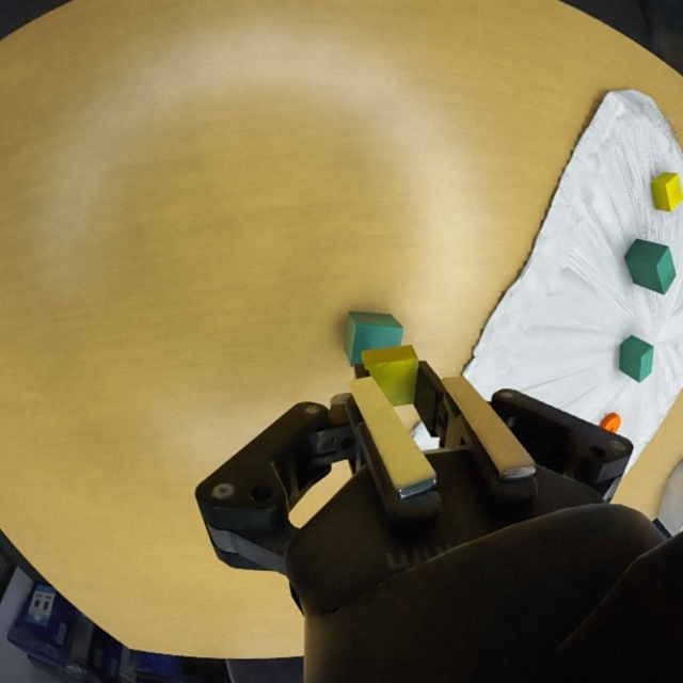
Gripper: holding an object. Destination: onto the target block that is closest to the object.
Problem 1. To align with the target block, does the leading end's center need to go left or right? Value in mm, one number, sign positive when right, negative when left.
2.1
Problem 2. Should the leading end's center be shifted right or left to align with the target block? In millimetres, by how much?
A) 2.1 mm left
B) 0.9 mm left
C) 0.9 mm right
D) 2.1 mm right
D
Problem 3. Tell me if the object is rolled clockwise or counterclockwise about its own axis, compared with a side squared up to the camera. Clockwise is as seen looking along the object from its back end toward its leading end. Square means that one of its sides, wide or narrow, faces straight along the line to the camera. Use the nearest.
clockwise
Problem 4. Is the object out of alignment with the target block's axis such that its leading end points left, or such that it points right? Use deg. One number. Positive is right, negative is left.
7
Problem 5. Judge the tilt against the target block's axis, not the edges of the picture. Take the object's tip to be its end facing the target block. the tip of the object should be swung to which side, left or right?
left
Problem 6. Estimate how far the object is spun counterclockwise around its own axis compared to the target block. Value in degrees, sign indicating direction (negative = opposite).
14
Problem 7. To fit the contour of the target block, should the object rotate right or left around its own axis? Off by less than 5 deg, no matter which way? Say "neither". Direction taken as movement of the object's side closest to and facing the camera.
right
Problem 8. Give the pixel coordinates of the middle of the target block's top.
(377,347)
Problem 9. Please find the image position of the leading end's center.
(388,369)
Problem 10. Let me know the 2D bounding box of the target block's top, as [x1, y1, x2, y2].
[350, 324, 404, 369]
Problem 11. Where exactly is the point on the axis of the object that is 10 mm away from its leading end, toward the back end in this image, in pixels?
(391,380)
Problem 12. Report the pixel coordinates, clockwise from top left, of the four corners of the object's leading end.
(361,350), (412,343), (413,387), (366,393)
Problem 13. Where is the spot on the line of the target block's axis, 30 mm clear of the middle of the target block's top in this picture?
(391,370)
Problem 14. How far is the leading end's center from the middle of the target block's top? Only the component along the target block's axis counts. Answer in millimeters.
30.8 mm
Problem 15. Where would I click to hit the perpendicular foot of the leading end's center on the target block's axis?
(392,371)
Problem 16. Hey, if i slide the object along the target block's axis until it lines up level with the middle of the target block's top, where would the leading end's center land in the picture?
(374,346)
